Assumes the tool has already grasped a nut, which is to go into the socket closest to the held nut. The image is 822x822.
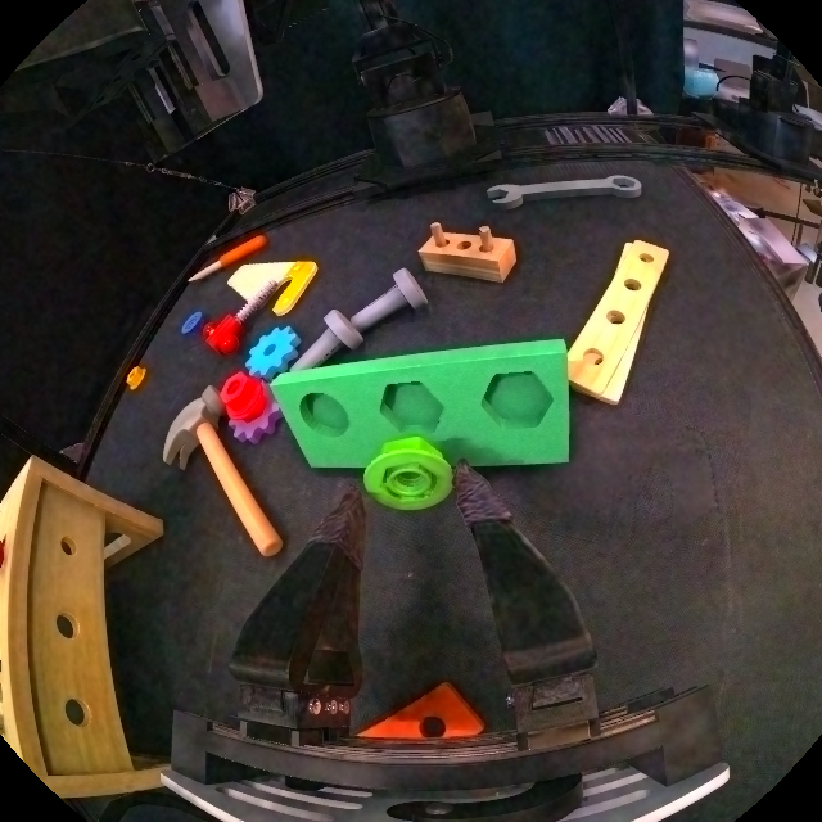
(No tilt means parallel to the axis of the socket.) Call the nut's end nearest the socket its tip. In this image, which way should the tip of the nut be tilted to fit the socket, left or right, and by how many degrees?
Right, 14 degrees
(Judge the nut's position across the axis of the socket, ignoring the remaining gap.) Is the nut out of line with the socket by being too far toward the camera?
No
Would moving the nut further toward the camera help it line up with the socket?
Yes
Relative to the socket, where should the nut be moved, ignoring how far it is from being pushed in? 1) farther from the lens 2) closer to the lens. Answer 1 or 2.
2
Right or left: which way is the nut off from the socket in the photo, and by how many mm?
Right, 7.8 mm
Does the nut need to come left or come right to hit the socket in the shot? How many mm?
Left, 7.8 mm
